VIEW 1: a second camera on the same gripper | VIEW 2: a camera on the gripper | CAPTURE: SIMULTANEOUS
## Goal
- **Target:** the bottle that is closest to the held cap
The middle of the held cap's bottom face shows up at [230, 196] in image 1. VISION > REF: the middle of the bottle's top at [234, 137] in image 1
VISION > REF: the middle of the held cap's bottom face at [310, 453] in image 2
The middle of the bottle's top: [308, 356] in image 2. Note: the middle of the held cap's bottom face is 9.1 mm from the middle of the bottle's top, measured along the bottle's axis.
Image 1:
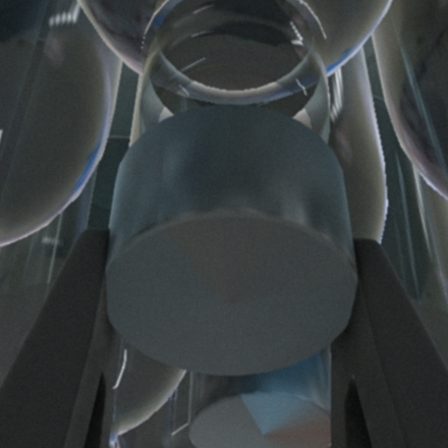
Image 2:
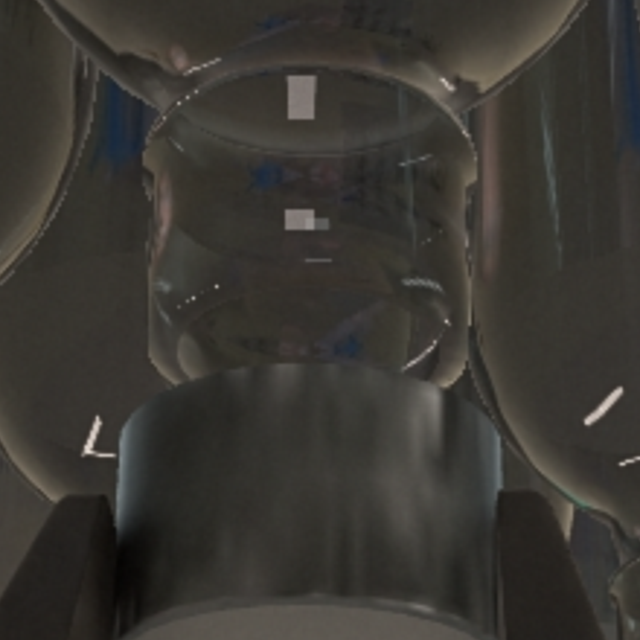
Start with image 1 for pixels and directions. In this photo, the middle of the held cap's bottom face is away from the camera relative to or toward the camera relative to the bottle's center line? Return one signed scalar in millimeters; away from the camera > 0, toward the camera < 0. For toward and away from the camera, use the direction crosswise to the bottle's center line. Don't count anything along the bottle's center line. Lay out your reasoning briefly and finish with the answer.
Image 1: leading end at [230, 196], bottle at [234, 137]
Image 2: leading end at [310, 453], bottle at [308, 356]
Let g be the gap along the axis, d the offset away from image 1's camera, and s the offset to the right in image 1
s ≈ -0.4 mm
In image 1 it looks 7.2 mm out along the axis: 0.64 g + 0.77 d = 7.2
In image 2 it looks 7.0 mm out along the axis: 0.87 g - 0.48 d + 0.06 s = 7.0
Solving: g = 9.1 mm, d = 1.8 mm
Final answer: 1.8
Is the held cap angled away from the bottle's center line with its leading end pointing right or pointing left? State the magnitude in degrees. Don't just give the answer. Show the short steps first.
Leading end at [230, 196]
10 mm back along its center line: [230, 256]
If it were straight, that would be at [229, 257]
The difference has a component of 0.5 px right
At about 8.78 px/mm, that's 0.5 / 8.78 = 0.1 mm
Its rear end leans asin(0.1 / 10) = 1° that way, so its leading end points left
Final answer: left, 1 degree
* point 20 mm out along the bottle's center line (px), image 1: [233, 253]
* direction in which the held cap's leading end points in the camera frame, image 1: [-0.01, -0.71, 0.70]
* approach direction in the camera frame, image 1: [-0.01, -0.72, 0.69]
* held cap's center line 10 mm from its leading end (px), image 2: [309, 579]
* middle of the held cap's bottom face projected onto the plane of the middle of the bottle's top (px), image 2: [311, 345]
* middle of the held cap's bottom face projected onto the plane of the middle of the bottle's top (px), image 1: [230, 147]
